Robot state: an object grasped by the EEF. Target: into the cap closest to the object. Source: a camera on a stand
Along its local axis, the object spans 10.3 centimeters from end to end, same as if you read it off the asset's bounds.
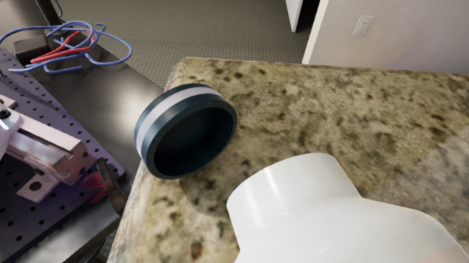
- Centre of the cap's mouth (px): (197, 144)
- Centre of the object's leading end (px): (282, 188)
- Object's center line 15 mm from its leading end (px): (309, 244)
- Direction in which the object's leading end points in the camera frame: [-0.30, -0.75, 0.59]
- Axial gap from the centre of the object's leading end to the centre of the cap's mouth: 37 mm
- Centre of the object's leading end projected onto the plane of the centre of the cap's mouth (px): (208, 108)
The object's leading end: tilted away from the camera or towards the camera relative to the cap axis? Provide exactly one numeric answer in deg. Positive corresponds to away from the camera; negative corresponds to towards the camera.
+7.1
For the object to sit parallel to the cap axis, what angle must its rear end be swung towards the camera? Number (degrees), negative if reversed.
-7.1
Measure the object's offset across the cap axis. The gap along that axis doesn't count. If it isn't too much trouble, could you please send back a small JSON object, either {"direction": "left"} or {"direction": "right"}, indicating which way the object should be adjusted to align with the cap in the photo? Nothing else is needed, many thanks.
{"direction": "left"}
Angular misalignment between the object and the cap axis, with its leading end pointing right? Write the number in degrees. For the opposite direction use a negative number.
+17.2
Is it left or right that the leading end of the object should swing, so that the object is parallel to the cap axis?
Left
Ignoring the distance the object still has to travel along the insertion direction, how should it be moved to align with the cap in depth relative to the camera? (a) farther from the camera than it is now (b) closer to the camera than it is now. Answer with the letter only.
a
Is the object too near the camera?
Yes
